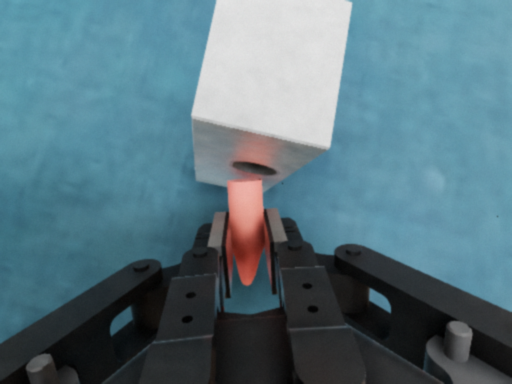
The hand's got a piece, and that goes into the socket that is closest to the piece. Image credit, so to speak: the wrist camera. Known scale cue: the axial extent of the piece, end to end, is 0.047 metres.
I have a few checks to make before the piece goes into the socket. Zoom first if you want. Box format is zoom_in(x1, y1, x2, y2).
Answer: zoom_in(150, 150, 360, 360)
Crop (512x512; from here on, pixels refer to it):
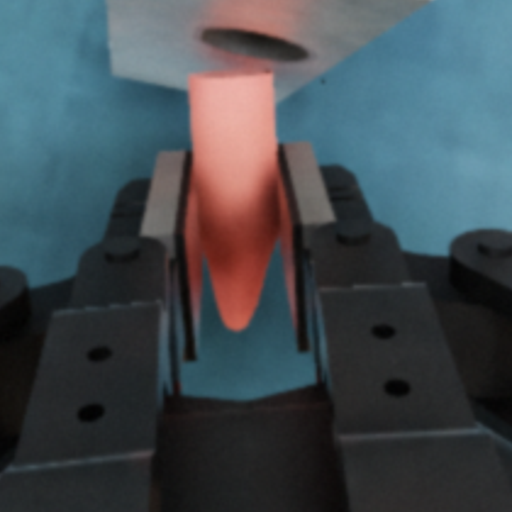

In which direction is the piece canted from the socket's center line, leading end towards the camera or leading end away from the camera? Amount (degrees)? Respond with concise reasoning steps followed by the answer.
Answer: If it were straight, the piece would be seen about 80° from end-on
It's seen about 95° from end-on
Its back end leans 95 - 80 = 15° away from the camera, so its leading end points towards the camera
Answer: 15° towards

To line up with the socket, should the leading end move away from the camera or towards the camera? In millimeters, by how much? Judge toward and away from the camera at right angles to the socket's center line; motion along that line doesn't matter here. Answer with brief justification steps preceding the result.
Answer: Leading end at (229, 73), socket at (253, 45)
Gap along the axis ≈ 3.1 mm
Pushed straight in, it lands at (232, 57)
Its miss has a component of 15.4 px away from the camera
Scale that way ≈ 1.2 px/mm
Offset = 15.4 / 1.2 = 12.8 mm
Answer: 12.8 mm towards

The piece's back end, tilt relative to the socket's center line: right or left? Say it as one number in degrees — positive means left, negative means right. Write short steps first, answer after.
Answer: Leading end at (229, 73)
30 mm back along its center line: (237, 234)
If it were straight, that would be at (197, 239)
The difference has a component of 39.0 px right
At about 5.56 px/mm, that's 39.0 / 5.56 = 7.0 mm
Its back end leans asin(7.0 / 30) = 13° that way, so its leading end points left
Answer: -13
